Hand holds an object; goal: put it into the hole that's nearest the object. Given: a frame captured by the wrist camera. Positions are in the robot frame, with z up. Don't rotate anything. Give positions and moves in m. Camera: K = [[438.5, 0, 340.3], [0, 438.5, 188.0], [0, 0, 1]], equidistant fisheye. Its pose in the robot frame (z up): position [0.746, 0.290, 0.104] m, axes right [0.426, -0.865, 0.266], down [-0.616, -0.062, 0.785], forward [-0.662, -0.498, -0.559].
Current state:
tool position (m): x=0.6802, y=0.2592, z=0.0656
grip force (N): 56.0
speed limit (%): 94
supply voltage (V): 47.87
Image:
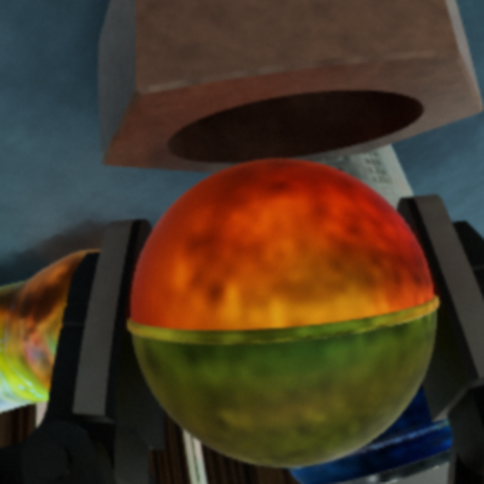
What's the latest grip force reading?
56.0 N
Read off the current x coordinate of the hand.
0.6802
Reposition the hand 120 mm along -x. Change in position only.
x=-0.1200, y=0.0000, z=0.0000
